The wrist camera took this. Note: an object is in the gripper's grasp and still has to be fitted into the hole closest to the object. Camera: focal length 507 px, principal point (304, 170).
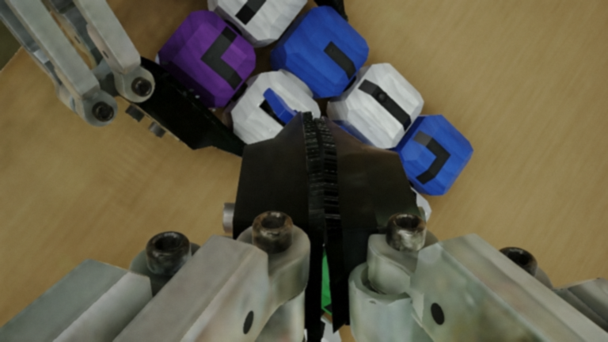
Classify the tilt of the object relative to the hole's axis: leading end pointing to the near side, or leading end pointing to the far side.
Far side
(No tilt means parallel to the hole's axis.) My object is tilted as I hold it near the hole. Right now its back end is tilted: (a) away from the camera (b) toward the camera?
b
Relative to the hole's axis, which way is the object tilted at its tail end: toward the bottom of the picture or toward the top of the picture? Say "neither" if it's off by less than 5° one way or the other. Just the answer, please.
Down
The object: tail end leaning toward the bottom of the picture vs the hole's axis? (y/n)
Yes
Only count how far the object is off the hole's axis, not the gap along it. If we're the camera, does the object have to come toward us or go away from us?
away from us
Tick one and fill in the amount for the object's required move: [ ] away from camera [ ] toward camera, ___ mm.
Away from camera, 8 mm
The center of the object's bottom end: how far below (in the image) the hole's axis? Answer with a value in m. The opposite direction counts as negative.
-0.004
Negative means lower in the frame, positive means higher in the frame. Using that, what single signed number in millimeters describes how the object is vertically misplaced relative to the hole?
+4 mm
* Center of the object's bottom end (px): (283, 104)
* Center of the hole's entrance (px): (280, 117)
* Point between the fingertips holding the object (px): (308, 125)
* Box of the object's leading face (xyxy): [262, 86, 303, 121]
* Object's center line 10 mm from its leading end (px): (291, 115)
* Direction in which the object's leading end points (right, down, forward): [-0.27, -0.42, 0.86]
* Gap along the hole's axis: 0.031 m
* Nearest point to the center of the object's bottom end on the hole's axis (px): (308, 115)
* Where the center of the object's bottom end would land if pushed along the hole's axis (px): (258, 107)
